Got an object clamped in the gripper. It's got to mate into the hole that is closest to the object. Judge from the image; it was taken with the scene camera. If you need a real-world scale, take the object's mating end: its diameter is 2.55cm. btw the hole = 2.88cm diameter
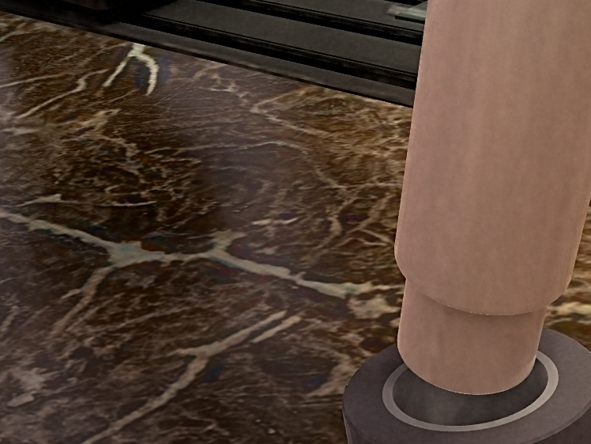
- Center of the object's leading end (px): (464, 353)
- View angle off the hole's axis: 60°
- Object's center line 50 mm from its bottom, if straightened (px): (428, 99)
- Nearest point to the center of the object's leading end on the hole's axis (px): (465, 353)
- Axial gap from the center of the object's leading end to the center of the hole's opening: 6.4 mm
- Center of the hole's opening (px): (469, 383)

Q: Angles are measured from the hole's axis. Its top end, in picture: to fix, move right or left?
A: left

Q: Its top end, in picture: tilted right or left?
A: right
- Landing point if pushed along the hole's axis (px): (469, 383)

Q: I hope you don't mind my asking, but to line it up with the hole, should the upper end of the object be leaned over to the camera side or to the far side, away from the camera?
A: Far side

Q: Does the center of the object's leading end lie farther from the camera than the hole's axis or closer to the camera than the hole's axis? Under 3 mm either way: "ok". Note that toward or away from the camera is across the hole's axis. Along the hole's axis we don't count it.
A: ok
